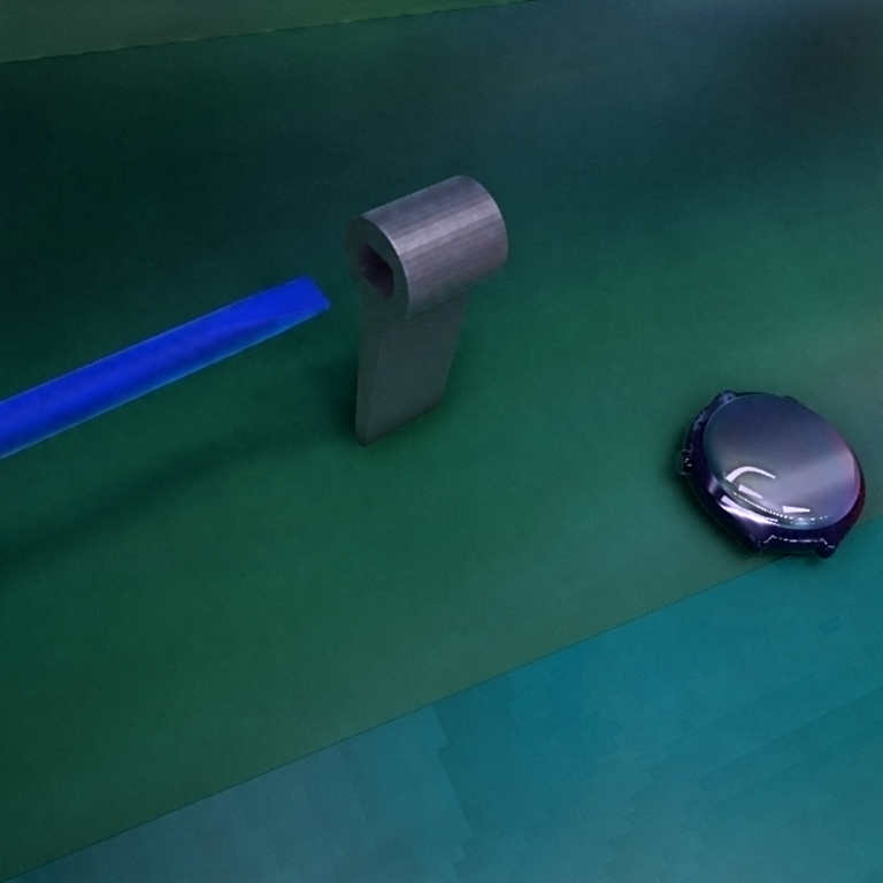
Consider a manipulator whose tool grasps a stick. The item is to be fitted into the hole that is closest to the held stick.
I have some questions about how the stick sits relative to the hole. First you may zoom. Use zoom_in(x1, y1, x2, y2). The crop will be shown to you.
zoom_in(140, 100, 430, 390)
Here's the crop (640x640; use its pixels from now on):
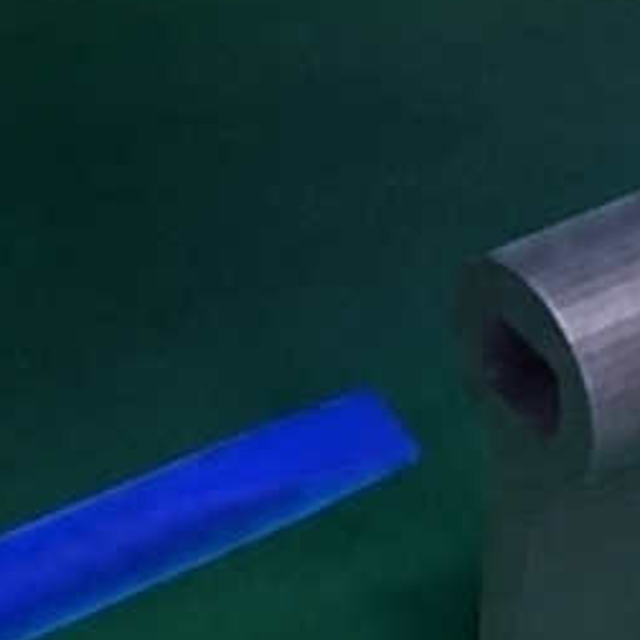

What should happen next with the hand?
It's lined up and straight, so guide it straight in.

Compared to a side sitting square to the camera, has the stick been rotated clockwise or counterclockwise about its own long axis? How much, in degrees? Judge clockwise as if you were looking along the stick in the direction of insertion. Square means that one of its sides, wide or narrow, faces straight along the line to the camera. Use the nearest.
Counterclockwise, 33°

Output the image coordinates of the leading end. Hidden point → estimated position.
(396, 422)

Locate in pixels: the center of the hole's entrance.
(520, 376)

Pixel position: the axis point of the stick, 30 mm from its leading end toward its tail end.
(87, 557)

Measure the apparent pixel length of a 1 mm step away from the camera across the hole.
5.0

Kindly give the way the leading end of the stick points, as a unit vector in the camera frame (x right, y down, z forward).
[0.78, -0.44, 0.45]

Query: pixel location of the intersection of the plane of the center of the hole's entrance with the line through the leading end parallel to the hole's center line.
(516, 369)

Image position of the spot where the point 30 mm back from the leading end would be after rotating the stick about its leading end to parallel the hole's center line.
(87, 558)
